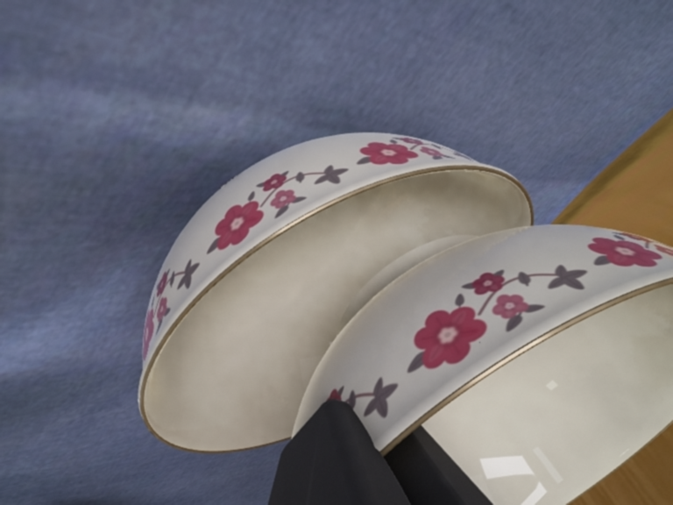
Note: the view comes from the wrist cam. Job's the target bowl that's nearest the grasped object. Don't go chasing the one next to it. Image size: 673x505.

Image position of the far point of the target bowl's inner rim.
(396, 384)
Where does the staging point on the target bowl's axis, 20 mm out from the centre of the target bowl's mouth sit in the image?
(401, 409)
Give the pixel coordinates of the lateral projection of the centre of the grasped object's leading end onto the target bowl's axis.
(363, 347)
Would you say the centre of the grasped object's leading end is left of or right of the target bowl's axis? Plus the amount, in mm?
14.6 mm right
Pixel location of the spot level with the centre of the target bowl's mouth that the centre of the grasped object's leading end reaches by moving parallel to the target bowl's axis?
(408, 287)
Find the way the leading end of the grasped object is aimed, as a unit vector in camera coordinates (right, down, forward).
[-0.44, -0.67, 0.60]
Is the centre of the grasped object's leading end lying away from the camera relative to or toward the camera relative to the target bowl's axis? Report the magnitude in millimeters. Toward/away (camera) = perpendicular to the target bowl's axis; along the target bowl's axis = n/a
2.4 mm toward
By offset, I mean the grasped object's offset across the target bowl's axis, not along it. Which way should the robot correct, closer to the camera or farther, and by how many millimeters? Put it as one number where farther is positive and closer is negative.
+2.4 mm
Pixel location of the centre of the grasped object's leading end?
(420, 304)
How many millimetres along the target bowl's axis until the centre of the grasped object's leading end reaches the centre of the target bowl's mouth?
4.6 mm
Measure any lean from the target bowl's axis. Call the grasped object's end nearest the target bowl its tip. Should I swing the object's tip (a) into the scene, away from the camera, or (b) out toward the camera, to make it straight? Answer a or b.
b
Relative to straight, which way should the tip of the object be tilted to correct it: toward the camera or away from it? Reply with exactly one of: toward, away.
toward
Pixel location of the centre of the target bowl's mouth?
(352, 330)
